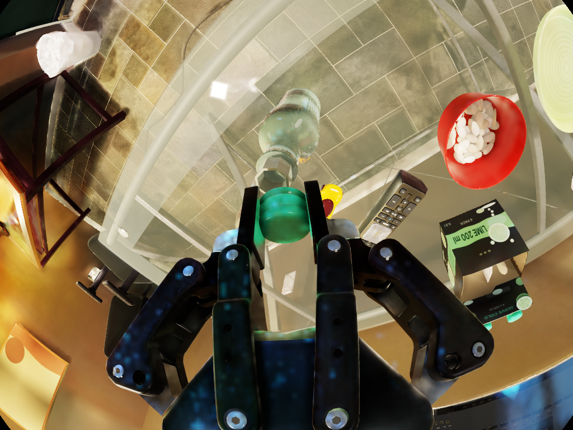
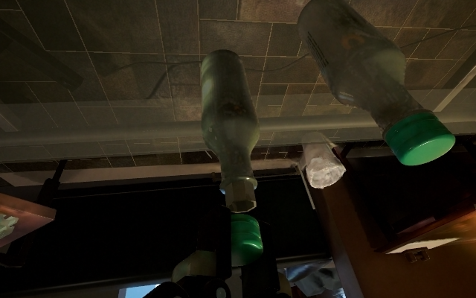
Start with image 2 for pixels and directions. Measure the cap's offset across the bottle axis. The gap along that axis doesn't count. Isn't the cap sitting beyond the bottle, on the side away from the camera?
No

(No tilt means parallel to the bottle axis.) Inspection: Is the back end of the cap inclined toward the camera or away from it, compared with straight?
The back end is inclined 14° toward the camera.

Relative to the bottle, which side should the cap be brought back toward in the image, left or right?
Right

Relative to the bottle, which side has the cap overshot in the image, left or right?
Left

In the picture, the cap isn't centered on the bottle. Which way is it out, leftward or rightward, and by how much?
Leftward, 4.6 mm
